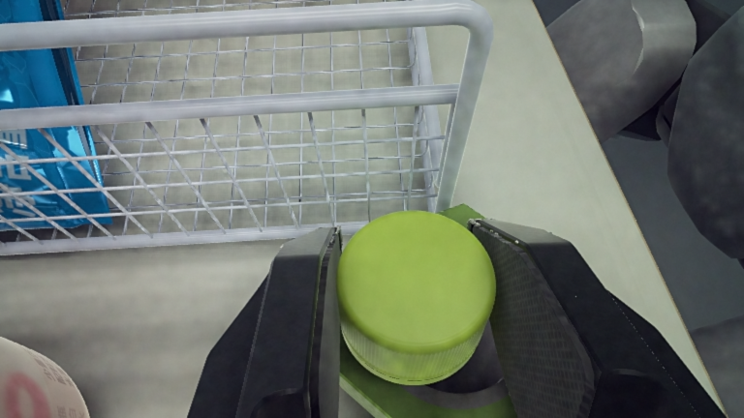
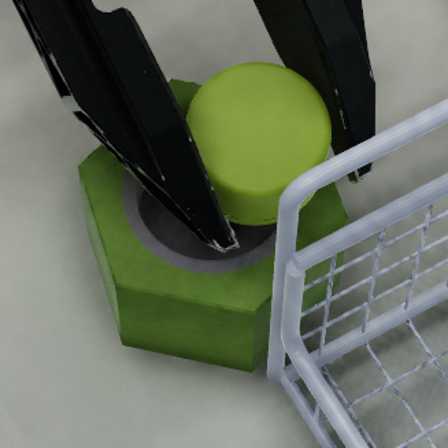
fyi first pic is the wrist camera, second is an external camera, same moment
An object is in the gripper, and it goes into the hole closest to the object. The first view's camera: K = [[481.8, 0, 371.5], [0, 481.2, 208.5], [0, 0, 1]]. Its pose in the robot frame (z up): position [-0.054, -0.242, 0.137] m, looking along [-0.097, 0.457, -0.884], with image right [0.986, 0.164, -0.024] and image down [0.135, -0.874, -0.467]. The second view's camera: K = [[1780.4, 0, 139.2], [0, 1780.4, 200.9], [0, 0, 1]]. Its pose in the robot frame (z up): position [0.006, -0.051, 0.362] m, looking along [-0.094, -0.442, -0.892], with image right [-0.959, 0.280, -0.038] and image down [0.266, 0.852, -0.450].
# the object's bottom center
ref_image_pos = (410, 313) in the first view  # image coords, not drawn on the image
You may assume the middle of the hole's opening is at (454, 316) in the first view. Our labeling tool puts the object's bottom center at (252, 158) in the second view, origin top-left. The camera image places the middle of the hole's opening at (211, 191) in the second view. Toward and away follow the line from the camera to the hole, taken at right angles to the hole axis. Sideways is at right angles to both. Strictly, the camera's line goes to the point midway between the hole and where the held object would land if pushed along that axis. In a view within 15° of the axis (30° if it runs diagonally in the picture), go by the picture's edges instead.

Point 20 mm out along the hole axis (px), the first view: (468, 287)
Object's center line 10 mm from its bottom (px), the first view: (413, 292)
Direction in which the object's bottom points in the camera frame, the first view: [0.01, 0.58, 0.81]
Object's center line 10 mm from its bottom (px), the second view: (256, 141)
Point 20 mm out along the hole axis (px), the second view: (211, 145)
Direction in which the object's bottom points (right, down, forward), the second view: [-0.01, 0.33, 0.94]
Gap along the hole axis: 5 mm
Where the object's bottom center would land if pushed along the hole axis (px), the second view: (252, 170)
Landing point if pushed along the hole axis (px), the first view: (409, 320)
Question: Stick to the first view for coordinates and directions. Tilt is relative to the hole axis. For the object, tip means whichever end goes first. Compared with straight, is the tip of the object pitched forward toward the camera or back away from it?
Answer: The tip is pitched forward toward the camera.
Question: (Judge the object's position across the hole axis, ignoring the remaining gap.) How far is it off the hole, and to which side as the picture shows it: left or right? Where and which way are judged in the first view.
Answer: 9 mm to the left
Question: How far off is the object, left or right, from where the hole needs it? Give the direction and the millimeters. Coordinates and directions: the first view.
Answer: 9 mm left
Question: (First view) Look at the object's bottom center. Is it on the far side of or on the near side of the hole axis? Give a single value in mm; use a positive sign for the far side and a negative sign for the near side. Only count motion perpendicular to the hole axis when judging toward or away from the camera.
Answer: -4
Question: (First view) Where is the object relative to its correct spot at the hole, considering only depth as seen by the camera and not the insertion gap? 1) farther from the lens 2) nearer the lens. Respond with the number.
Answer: 2
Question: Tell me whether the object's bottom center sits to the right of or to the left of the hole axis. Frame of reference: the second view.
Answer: Right
